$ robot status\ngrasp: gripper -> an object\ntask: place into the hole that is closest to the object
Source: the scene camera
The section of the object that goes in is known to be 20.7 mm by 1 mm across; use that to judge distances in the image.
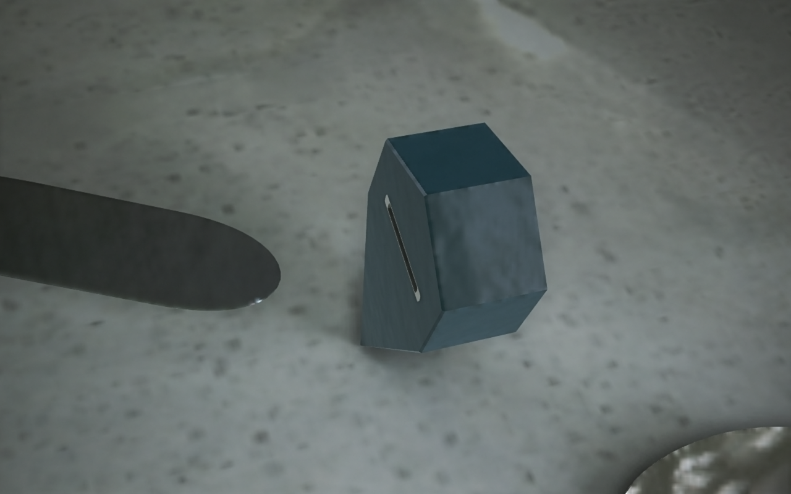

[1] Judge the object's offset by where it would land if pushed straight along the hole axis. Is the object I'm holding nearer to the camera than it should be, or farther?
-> It's nearer than it should be.
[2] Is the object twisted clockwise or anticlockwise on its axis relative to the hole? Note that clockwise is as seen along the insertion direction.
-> anticlockwise
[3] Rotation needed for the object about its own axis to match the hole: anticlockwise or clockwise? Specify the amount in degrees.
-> clockwise, 3 degrees
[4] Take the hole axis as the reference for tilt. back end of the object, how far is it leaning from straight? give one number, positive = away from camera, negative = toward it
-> +8°
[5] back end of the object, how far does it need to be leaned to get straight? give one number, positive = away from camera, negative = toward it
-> -8°
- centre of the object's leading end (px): (280, 279)
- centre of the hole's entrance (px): (402, 247)
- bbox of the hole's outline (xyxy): [387, 202, 417, 294]
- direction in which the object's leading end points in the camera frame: [0.97, 0.20, 0.14]
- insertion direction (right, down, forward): [0.94, -0.18, 0.28]
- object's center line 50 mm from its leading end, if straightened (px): (45, 325)
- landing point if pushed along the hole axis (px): (407, 254)
